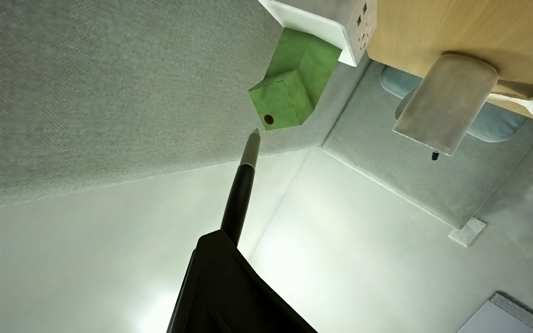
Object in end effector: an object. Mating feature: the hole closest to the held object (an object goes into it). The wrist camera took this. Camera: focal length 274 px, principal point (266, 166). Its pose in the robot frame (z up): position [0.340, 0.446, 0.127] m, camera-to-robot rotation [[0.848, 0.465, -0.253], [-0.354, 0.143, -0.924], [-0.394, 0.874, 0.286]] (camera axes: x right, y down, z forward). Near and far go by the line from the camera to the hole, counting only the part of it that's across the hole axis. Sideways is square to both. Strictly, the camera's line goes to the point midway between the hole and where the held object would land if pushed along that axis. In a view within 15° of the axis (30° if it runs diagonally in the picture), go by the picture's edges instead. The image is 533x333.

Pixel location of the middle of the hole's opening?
(268, 119)
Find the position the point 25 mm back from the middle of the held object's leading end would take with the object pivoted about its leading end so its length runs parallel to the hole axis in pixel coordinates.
(241, 143)
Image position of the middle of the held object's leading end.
(257, 129)
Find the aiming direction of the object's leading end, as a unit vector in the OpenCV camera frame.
[0.08, -0.53, 0.84]
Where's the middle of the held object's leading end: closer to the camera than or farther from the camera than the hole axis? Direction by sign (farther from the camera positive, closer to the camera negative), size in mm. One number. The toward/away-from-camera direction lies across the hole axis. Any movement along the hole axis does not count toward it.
2.7
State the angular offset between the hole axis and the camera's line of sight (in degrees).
43
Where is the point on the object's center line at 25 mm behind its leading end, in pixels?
(253, 141)
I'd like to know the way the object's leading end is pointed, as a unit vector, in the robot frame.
[-0.39, -0.88, -0.26]
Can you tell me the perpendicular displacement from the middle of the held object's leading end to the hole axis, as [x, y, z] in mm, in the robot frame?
[2.0, 1.0, -1.7]
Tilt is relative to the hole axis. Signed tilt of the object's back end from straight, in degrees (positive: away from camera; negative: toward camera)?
-24°
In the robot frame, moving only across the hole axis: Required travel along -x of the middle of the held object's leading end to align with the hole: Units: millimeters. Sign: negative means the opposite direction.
-2.0
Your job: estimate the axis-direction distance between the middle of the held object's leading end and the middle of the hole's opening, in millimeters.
16.8
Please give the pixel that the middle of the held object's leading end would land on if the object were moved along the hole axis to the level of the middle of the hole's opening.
(266, 120)
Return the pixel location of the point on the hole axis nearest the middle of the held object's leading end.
(259, 128)
